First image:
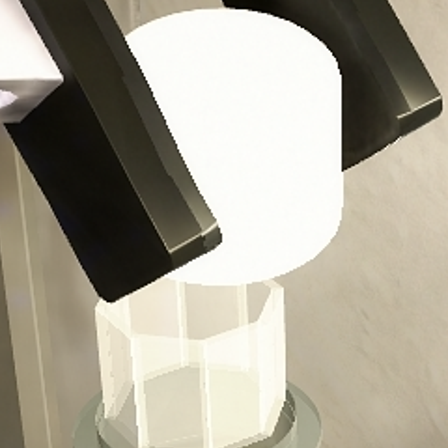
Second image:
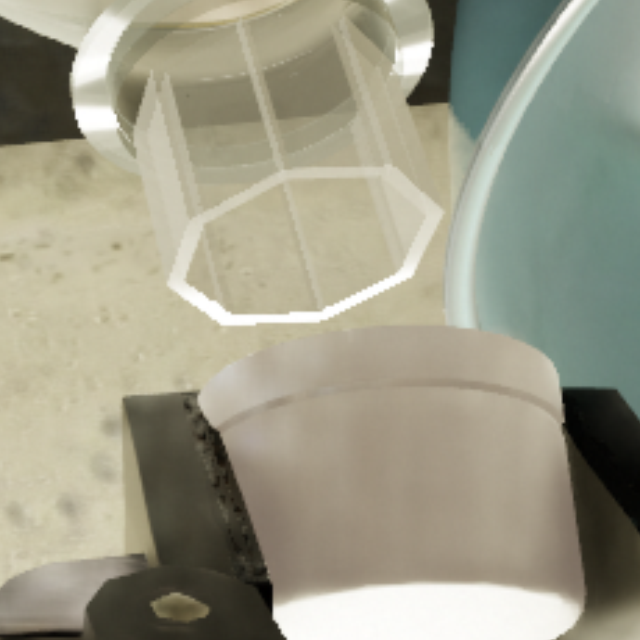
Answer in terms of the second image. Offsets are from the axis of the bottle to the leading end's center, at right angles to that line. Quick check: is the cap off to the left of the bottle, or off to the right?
It's off to the right.
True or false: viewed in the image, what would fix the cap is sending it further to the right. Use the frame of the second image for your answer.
False
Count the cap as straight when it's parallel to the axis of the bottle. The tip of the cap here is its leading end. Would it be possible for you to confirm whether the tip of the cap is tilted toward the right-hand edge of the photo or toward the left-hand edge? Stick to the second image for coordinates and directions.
It is tilted toward the right-hand edge.
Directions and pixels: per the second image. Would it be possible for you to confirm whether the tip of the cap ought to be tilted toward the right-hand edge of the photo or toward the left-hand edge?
It ought to be tilted toward the left-hand edge.
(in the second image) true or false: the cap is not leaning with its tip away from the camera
true
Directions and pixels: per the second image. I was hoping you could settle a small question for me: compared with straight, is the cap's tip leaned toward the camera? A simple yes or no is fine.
Yes
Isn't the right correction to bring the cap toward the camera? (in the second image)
Yes
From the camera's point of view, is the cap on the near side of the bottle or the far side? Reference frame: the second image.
The far side.
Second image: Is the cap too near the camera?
No
